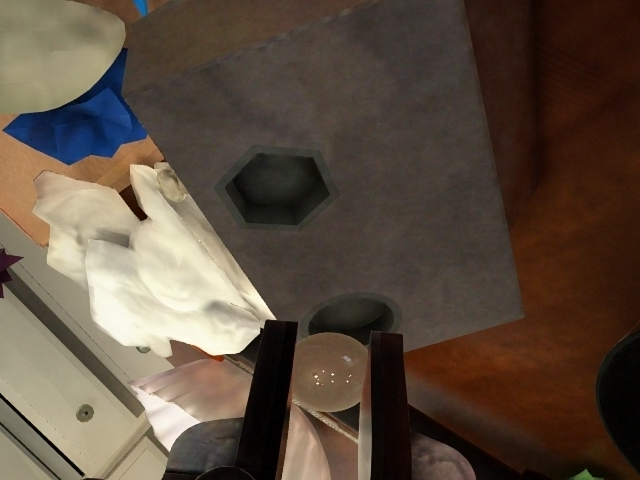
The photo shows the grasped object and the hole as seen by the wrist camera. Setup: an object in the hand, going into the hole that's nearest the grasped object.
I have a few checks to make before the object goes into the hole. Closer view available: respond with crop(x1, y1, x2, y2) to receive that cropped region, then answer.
crop(220, 190, 460, 430)
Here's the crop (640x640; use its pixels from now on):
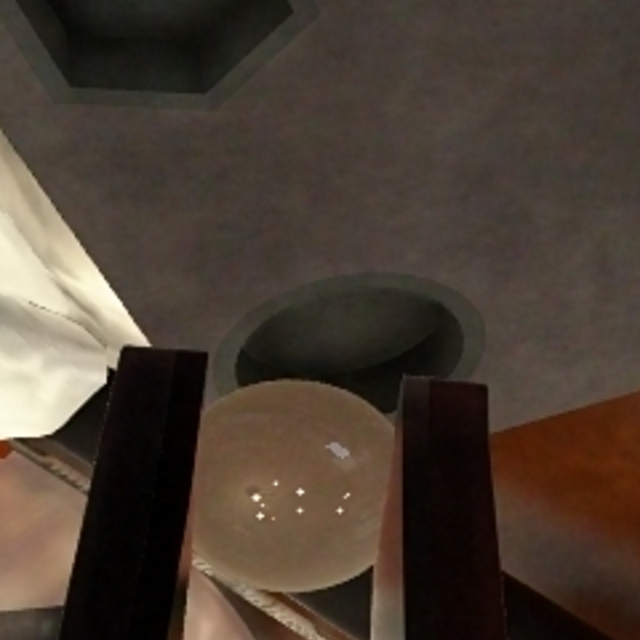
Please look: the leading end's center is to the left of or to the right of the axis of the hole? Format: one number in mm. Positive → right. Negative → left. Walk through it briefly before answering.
Leading end at (292, 452), hole at (349, 358)
Gap along the axis ≈ 16.5 mm
Pushed straight in, it lands at (269, 297)
Its miss has a component of 68.8 px left
Scale that way ≈ 10.89 px/mm
Offset = 68.8 / 10.89 = 6.3 mm
Answer: -6.3
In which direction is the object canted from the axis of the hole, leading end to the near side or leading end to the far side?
Far side
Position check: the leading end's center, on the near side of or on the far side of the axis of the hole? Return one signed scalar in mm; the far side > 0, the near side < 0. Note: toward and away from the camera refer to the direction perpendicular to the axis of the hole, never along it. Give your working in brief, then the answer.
Leading end at (292, 452), hole at (349, 358)
Gap along the axis ≈ 16.5 mm
Pushed straight in, it lands at (269, 297)
Its miss has a component of 73.5 px to the near side
Scale that way ≈ 6.53 px/mm
Offset = 73.5 / 6.53 = 11.3 mm
Answer: -11.3
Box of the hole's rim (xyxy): [236, 287, 463, 423]
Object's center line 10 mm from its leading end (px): (288, 537)
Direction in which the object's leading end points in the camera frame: [0.05, -0.51, 0.86]
